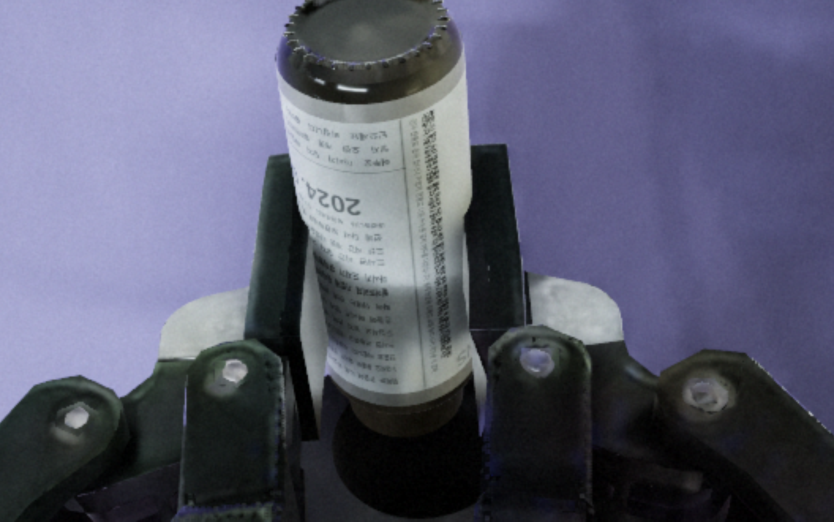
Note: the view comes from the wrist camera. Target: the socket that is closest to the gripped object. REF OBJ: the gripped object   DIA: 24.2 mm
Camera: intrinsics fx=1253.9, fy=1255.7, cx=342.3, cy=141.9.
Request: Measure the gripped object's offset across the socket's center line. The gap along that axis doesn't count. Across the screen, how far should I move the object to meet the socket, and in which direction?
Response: 1 mm to the right
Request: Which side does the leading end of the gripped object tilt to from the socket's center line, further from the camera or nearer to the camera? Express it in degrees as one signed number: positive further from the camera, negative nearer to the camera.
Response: -1
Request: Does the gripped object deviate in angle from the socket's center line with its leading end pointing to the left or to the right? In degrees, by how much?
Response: left, 1°
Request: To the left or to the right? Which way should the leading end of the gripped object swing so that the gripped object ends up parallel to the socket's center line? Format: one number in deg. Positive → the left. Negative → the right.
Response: -1
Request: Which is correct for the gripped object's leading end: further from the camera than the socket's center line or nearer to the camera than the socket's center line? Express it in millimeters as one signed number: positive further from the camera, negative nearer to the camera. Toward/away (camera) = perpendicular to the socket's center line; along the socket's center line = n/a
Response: 9
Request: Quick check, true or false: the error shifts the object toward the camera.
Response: False
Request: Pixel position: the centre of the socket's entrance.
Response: [421, 440]
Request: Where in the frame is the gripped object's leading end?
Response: [406, 391]
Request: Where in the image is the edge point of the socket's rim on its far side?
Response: [412, 370]
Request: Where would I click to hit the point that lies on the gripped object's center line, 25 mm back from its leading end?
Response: [393, 279]
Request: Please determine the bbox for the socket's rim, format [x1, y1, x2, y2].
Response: [332, 370, 513, 518]
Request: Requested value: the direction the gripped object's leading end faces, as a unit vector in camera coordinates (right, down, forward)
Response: [0.10, 0.78, 0.61]
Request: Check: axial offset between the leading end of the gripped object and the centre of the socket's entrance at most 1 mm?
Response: yes
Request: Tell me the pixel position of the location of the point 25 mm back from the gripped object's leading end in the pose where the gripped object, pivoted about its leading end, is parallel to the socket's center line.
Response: [390, 281]
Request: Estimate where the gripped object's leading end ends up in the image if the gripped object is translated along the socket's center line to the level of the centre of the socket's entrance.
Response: [406, 393]
